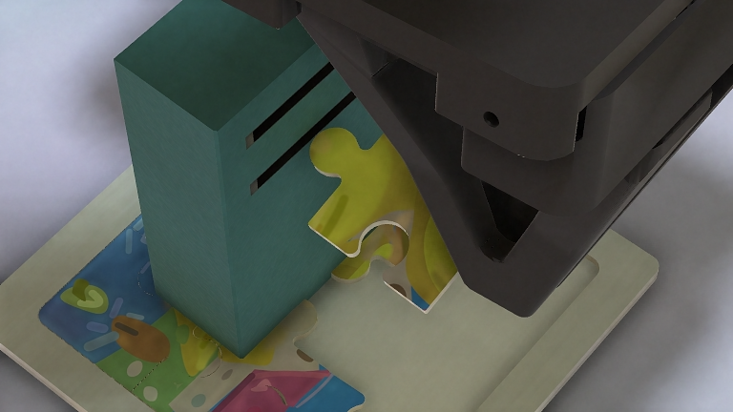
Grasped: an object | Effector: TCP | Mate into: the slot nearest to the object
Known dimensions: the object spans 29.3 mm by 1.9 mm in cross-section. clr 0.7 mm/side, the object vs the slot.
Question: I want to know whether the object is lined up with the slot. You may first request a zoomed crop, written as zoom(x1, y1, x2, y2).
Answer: zoom(220, 60, 480, 320)
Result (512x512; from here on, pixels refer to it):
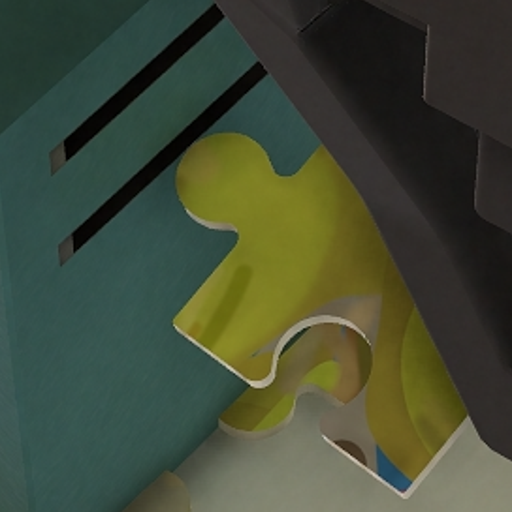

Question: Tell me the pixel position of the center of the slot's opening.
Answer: [178, 145]

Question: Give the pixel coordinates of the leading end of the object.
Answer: [189, 154]

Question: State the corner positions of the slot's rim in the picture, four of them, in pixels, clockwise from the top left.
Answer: [71, 233], [279, 41], [280, 61], [73, 253]

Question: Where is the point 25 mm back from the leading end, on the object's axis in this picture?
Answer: [383, 294]

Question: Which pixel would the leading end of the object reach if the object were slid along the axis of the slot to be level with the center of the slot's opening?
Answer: [179, 148]

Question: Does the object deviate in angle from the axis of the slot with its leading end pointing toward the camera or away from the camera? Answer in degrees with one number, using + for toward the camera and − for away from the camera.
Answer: 0

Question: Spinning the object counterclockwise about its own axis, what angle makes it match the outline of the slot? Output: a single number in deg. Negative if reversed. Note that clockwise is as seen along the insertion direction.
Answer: -16

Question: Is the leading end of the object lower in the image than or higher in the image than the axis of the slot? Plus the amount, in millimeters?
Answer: Lower, 0.1 mm
